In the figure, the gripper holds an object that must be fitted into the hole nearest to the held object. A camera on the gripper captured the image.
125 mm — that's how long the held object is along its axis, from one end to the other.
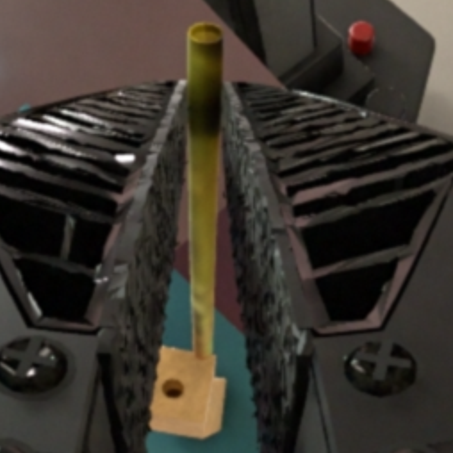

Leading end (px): [203, 352]
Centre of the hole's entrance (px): [172, 388]
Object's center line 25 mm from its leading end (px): [203, 319]
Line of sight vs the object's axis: 23 degrees
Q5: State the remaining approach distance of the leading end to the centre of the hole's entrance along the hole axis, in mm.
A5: Can't tell exactly when looking along the axis: about 0 to 16 mm. A side view would settle it.
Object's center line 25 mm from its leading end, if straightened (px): [203, 326]
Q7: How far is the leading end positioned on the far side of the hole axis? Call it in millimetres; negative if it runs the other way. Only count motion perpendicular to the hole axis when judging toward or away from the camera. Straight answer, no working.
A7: +10.9
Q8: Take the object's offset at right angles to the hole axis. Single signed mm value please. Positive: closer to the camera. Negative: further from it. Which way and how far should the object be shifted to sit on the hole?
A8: 10.9
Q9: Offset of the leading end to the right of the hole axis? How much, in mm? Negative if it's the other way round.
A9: +10.2
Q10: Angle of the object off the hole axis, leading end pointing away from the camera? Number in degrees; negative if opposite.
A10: -5
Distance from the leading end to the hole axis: 14.9 mm
